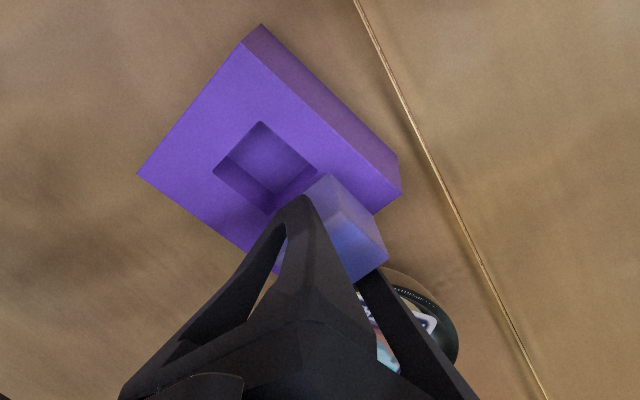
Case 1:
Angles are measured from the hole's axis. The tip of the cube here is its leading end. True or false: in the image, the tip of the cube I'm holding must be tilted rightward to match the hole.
True
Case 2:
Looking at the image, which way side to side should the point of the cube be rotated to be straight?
Right
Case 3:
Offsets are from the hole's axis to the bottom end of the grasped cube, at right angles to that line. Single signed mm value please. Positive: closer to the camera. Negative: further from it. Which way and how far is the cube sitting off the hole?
-10
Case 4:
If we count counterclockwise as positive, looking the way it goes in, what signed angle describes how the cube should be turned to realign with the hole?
6°
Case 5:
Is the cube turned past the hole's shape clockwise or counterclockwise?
clockwise
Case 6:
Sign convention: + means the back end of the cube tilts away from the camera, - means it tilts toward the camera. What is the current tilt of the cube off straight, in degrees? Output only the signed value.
-5
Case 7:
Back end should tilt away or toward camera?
away
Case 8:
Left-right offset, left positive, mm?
-27 mm
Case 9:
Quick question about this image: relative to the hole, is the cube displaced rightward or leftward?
It's displaced rightward.
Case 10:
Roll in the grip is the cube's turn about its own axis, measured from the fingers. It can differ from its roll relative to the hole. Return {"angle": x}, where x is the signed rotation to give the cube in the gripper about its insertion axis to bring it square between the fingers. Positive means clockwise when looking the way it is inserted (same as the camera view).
{"angle": -2}
